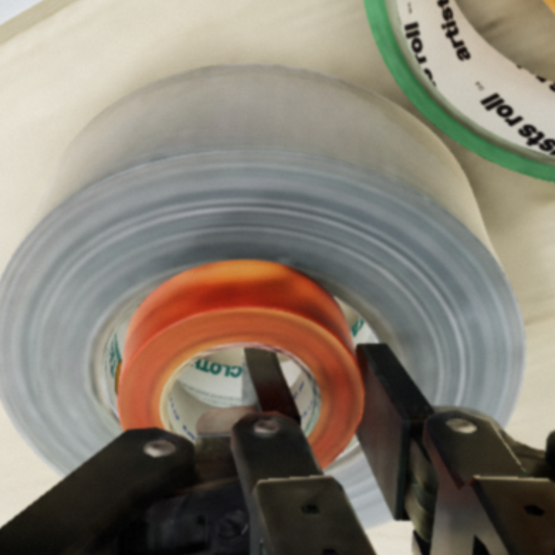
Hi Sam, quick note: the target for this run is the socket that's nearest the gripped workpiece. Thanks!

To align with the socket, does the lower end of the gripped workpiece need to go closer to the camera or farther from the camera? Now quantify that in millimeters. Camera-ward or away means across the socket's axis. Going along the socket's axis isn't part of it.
farther, 19.3 mm

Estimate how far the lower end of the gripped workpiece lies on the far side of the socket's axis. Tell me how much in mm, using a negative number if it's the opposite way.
-19.3

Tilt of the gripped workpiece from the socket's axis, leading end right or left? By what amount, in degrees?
left, 6°

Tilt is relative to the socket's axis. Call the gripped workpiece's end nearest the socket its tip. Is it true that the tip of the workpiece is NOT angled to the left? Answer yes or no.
no

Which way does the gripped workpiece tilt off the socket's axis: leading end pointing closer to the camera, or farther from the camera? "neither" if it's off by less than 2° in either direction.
farther
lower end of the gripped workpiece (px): (237, 356)
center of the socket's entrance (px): (243, 386)
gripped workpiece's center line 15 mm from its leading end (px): (241, 397)
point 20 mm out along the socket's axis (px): (240, 445)
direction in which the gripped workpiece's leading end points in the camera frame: [-0.01, -0.51, 0.86]
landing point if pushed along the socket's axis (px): (239, 330)
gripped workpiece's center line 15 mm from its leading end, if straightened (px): (234, 402)
